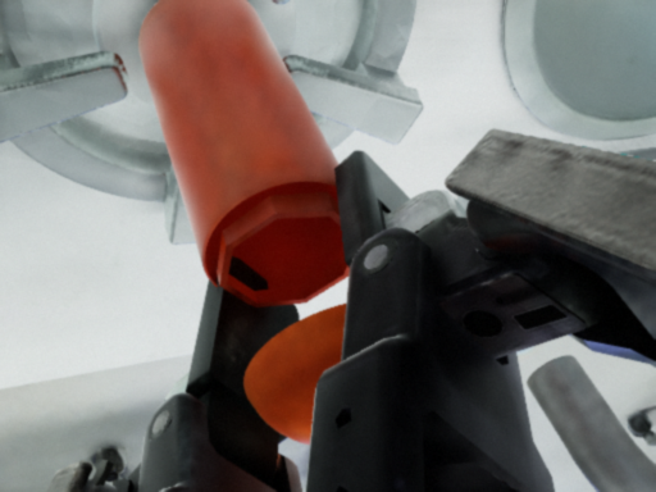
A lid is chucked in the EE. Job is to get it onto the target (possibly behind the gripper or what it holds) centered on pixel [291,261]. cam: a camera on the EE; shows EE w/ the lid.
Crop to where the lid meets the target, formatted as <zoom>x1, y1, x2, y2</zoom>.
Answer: <zoom>70, 80, 460, 470</zoom>
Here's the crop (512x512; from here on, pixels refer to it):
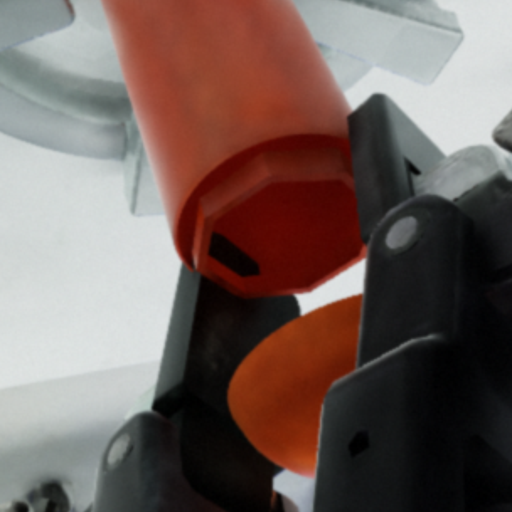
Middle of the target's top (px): (291, 239)
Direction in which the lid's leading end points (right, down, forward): [-0.28, -0.74, 0.61]
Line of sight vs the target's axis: 52°
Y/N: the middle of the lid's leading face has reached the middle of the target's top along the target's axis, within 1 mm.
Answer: No
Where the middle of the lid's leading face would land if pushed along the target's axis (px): (311, 244)
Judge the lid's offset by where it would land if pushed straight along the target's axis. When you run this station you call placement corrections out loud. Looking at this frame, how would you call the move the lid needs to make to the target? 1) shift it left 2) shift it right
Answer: 1
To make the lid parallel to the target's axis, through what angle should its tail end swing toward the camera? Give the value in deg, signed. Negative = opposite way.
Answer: +1
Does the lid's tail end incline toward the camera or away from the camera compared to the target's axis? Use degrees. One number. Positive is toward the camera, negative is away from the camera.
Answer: -1
